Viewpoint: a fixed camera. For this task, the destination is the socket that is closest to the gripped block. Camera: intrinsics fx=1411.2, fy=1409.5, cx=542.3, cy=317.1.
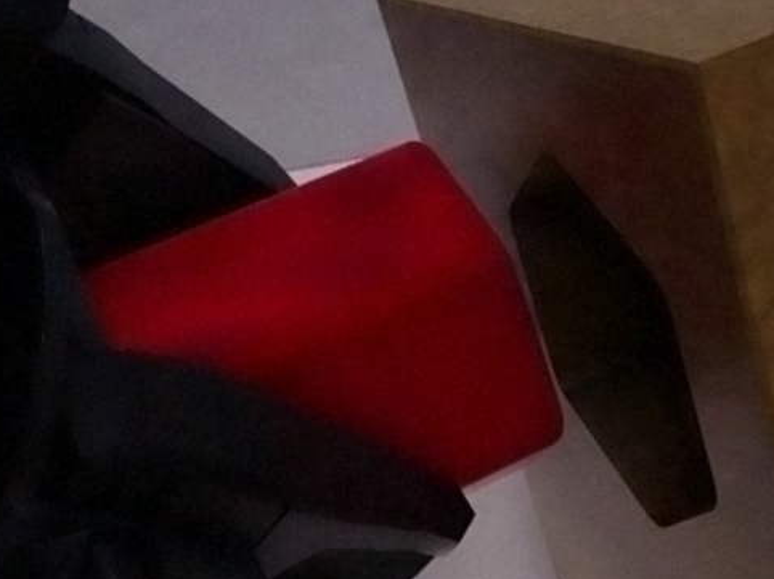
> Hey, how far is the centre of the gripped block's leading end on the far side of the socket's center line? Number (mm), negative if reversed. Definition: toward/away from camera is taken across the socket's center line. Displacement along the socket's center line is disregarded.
15.1
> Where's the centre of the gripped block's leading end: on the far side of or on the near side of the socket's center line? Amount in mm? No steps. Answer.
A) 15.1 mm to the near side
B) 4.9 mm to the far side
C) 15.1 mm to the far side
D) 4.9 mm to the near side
C
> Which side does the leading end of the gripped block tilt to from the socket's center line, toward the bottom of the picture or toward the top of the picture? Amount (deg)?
up, 1°
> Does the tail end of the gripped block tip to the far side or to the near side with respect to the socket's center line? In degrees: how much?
far side, 1°
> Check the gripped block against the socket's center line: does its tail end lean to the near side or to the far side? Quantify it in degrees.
far side, 1°
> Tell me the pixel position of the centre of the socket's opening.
(604, 347)
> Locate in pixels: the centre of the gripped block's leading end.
(485, 301)
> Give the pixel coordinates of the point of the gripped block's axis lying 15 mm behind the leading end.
(371, 352)
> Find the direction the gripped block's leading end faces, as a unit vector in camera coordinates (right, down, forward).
[0.88, -0.40, 0.26]
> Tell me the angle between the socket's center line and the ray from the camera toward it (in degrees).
72°
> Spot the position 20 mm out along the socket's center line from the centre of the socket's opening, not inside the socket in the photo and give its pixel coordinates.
(440, 419)
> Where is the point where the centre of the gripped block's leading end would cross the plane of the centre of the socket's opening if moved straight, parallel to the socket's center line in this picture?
(533, 281)
